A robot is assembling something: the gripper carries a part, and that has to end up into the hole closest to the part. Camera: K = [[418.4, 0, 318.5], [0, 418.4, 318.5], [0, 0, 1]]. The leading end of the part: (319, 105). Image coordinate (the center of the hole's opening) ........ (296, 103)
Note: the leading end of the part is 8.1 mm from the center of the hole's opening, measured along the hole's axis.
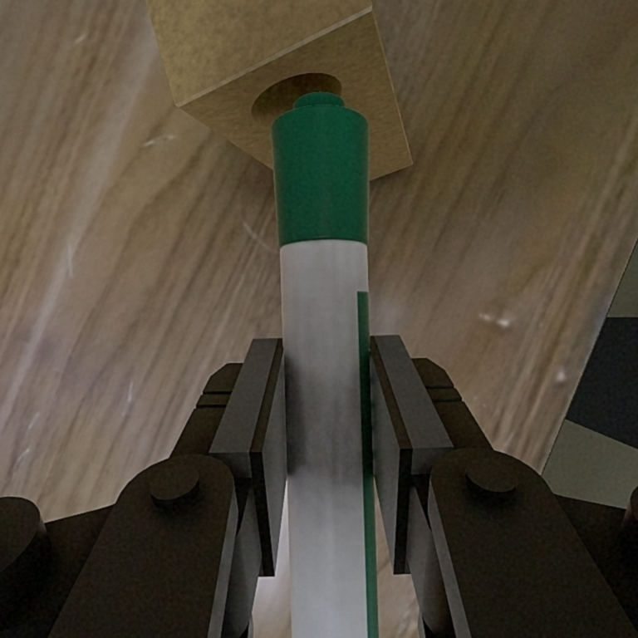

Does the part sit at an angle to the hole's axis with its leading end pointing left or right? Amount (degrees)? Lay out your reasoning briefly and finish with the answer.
Leading end at (319, 105)
50 mm back along its center line: (327, 366)
If it were straight, that would be at (390, 357)
The difference has a component of 63.5 px left
At about 5.23 px/mm, that's 63.5 / 5.23 = 12.1 mm
Its tail end leans asin(12.1 / 50) = 14° that way, so its leading end points right
Answer: right, 14°

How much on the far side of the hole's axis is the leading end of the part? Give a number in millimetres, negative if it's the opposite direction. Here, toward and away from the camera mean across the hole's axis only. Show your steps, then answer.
Leading end at (319, 105), hole at (296, 103)
Gap along the axis ≈ 8.1 mm
Pushed straight in, it lands at (307, 64)
Its miss has a component of 33.1 px to the near side
Scale that way ≈ 2.64 px/mm
Offset = 33.1 / 2.64 = 12.5 mm
Answer: -12.5

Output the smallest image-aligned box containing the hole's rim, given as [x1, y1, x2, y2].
[251, 72, 341, 127]

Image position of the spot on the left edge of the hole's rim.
(252, 118)

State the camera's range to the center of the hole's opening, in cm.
10.5 cm

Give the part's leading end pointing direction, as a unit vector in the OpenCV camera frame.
[-0.03, -1.00, 0.00]

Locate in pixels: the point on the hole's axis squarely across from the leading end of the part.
(306, 138)
